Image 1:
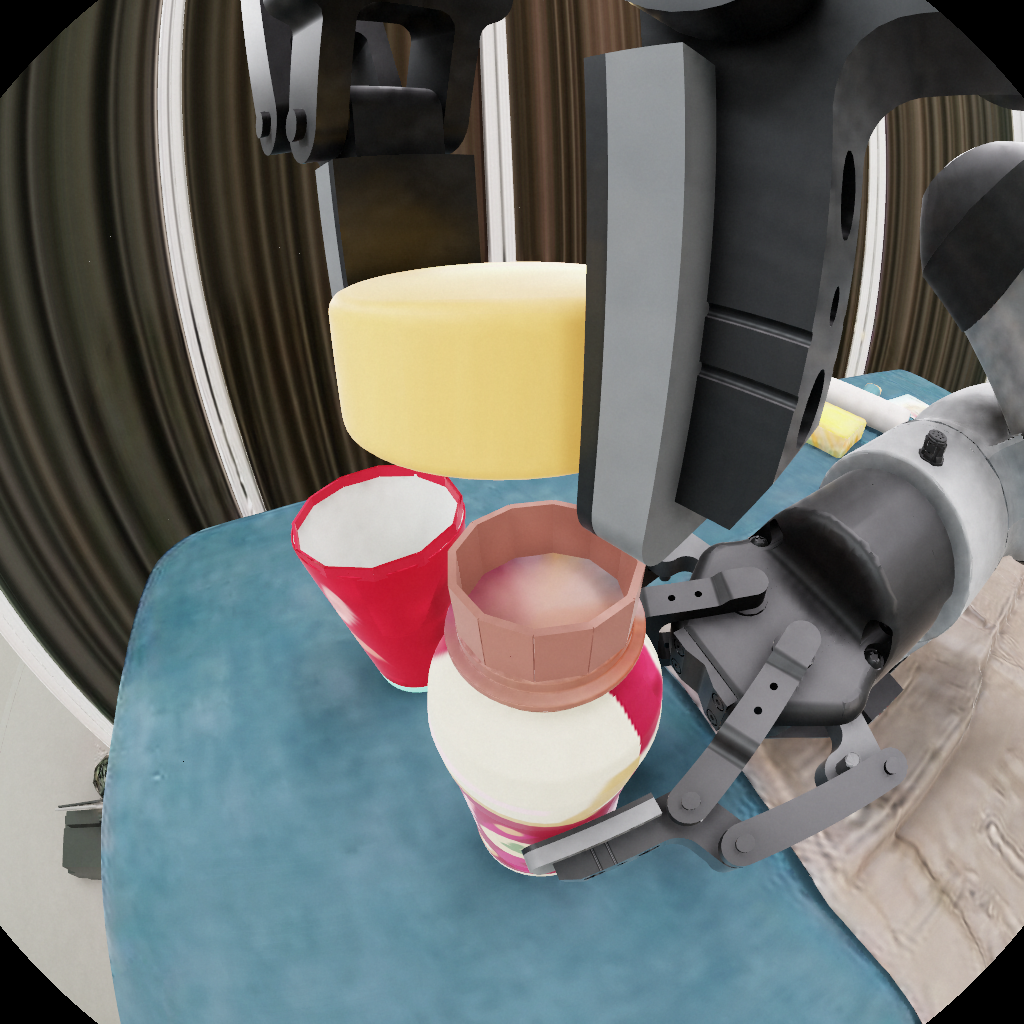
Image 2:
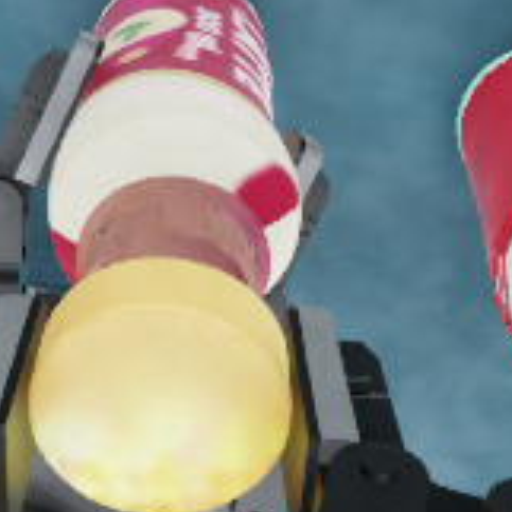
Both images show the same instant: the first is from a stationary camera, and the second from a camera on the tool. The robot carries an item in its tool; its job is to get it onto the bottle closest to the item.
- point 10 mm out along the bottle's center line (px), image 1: (546, 506)
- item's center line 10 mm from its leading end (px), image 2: (164, 393)
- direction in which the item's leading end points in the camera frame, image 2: [0.01, -0.47, 0.88]
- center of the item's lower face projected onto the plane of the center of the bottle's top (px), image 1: (513, 579)

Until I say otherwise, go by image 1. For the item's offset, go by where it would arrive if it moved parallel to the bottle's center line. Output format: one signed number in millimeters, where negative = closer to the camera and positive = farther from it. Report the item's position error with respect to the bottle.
-5.4

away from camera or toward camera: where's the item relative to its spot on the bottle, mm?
toward camera, 5.4 mm
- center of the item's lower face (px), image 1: (504, 408)
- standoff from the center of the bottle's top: 28.7 mm

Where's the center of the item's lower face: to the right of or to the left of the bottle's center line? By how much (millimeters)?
5.3 mm left
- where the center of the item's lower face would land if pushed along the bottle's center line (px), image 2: (171, 271)
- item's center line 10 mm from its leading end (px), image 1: (503, 326)
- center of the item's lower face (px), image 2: (166, 355)
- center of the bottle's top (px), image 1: (546, 555)

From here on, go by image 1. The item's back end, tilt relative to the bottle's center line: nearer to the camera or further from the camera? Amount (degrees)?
1.6 deg further

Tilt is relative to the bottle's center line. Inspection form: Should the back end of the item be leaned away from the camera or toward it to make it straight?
The back end should be leaned 1.6° toward the camera.

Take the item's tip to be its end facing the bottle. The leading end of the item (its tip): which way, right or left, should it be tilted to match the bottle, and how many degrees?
Right, 2.2°

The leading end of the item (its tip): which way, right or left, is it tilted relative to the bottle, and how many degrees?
Left, 2.2°
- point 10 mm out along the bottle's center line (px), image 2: (169, 335)
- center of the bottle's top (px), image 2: (171, 307)
